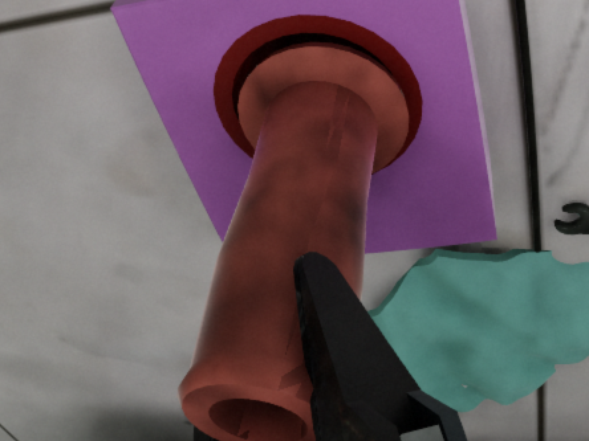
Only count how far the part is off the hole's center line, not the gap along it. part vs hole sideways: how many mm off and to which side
2.2 mm, right
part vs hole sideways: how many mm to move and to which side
2.2 mm, left
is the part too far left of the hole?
no
